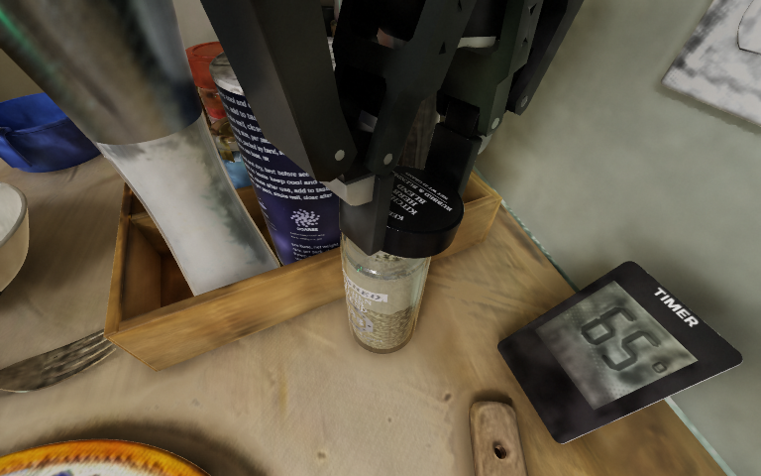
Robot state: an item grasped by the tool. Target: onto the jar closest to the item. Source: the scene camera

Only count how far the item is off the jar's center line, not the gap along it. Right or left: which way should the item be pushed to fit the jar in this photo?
It should be pushed to the left.
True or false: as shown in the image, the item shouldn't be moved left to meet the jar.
False
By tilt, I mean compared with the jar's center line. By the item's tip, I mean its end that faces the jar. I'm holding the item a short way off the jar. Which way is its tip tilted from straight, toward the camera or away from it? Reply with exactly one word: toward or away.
toward
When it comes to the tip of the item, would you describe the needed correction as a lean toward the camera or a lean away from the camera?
Away
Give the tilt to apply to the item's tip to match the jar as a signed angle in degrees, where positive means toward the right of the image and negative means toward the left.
+7.4°
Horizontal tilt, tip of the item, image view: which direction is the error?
Left
